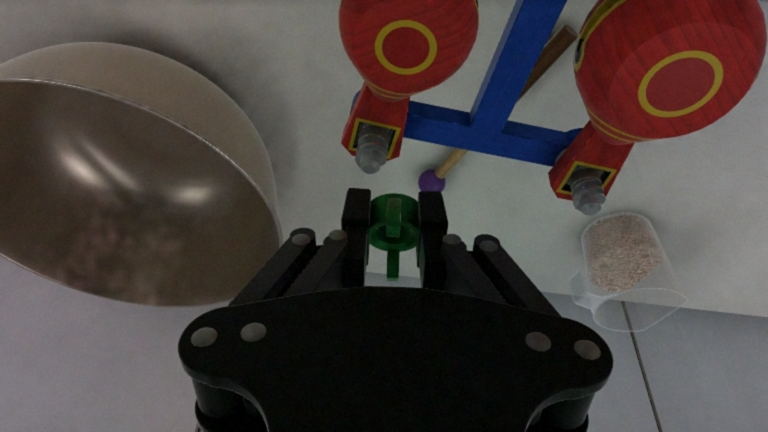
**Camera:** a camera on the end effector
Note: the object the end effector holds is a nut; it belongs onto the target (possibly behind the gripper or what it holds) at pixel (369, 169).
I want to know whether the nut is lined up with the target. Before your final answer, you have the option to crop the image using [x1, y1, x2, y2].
[320, 130, 480, 290]
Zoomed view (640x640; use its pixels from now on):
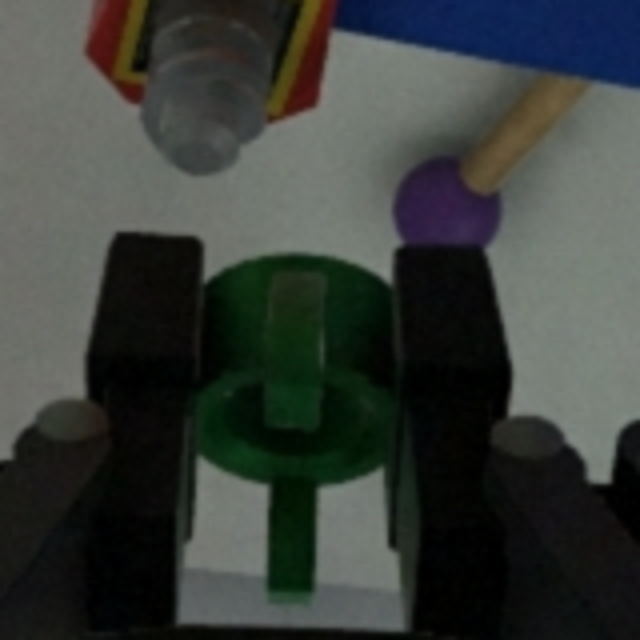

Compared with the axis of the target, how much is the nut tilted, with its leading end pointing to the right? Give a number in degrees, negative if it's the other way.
-0.3

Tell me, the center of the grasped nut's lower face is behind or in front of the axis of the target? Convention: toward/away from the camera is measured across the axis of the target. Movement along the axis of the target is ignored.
Behind

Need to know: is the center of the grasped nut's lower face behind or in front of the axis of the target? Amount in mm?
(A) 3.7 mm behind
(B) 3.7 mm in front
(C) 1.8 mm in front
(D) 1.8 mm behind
A

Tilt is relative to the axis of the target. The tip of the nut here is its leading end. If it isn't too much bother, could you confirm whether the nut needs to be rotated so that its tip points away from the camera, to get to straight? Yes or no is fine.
Yes

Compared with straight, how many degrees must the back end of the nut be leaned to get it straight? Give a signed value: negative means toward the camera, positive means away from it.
-3.8°
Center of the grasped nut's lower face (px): (299, 317)
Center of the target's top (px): (199, 158)
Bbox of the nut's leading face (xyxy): [190, 248, 409, 380]
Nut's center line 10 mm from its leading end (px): (295, 418)
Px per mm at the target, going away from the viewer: 8.3
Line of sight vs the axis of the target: 45.3°

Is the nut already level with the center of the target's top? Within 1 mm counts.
No
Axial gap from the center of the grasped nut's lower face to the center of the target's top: 13.7 mm
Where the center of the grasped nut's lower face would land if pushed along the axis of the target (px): (305, 196)
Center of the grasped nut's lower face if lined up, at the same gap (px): (187, 279)
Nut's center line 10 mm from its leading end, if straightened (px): (295, 413)
